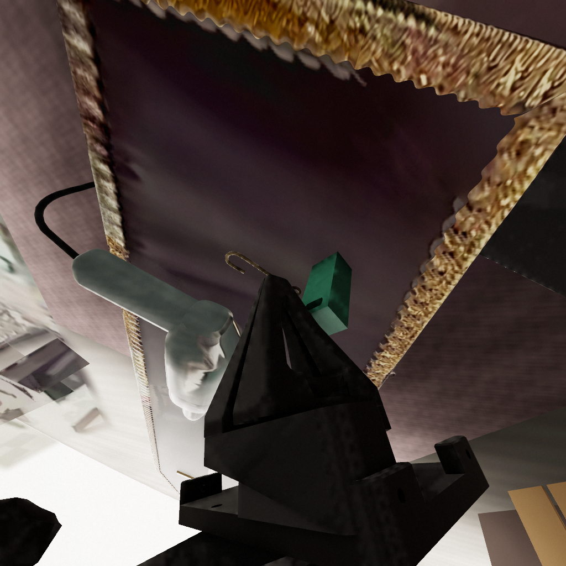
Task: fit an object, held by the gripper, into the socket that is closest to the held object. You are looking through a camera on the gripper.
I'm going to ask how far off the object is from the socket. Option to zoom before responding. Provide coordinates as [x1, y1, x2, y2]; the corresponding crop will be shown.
[270, 270, 370, 370]
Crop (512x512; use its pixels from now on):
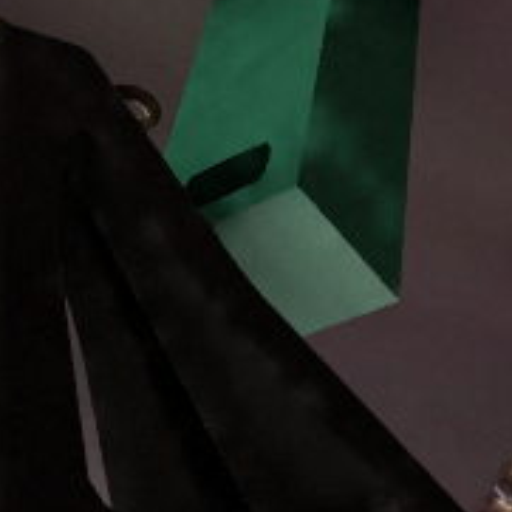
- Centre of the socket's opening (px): [223, 178]
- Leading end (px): [153, 127]
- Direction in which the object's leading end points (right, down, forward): [0.80, 0.50, 0.35]
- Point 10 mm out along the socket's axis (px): [173, 122]
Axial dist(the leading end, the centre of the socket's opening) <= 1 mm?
No
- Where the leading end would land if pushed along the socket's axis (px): [206, 185]
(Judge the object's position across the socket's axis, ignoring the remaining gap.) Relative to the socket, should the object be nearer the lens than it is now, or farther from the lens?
Nearer
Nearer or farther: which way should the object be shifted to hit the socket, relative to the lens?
Nearer
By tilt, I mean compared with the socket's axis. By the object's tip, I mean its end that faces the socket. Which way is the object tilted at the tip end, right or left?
Right
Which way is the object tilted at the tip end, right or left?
Right
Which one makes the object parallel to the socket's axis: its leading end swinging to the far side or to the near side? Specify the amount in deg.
4° to the near side
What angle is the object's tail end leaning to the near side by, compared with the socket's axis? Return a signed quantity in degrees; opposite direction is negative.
+4
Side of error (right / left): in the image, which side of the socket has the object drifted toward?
Left
